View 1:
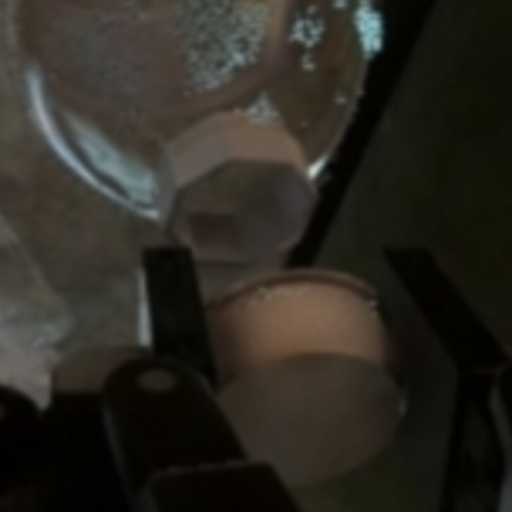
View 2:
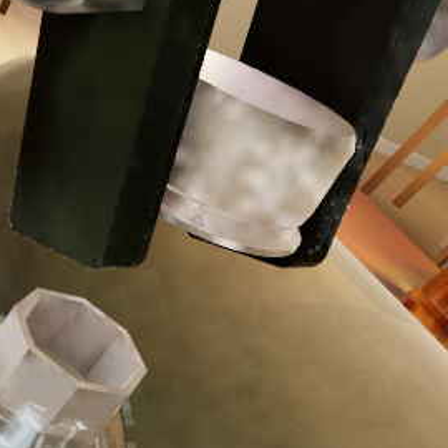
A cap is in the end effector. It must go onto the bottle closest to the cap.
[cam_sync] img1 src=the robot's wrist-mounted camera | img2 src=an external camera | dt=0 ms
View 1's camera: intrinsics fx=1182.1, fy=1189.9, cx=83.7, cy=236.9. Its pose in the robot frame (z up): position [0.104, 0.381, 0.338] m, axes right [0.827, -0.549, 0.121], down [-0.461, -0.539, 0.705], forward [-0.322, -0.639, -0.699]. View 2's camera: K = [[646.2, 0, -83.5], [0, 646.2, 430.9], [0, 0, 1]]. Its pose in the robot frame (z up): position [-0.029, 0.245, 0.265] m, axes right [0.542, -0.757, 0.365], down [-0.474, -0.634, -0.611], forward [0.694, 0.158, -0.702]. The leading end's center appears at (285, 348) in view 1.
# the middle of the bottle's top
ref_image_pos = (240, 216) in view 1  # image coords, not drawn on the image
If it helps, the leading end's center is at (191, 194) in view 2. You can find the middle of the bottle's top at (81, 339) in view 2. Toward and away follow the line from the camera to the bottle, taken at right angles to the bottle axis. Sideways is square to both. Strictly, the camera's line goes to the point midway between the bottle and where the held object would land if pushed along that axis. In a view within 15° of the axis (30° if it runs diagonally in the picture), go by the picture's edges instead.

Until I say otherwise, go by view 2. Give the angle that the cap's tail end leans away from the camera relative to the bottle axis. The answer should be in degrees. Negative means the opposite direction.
1
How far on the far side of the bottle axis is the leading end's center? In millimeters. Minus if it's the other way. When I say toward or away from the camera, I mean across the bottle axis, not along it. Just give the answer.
0.7
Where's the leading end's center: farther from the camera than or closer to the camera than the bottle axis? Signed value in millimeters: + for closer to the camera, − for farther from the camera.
-0.7
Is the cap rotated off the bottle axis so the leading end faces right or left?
Right
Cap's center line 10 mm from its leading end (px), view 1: (300, 401)
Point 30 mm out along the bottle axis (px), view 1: (286, 366)
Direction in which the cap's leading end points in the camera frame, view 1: [-0.07, -0.64, 0.76]
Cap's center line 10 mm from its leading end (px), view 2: (237, 120)
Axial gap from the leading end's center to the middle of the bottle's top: 27.1 mm
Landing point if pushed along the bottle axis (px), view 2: (82, 337)
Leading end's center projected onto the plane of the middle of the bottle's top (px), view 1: (243, 213)
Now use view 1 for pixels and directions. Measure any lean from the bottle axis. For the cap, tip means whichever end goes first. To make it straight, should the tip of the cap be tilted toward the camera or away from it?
The tip should be tilted 6° toward the camera.
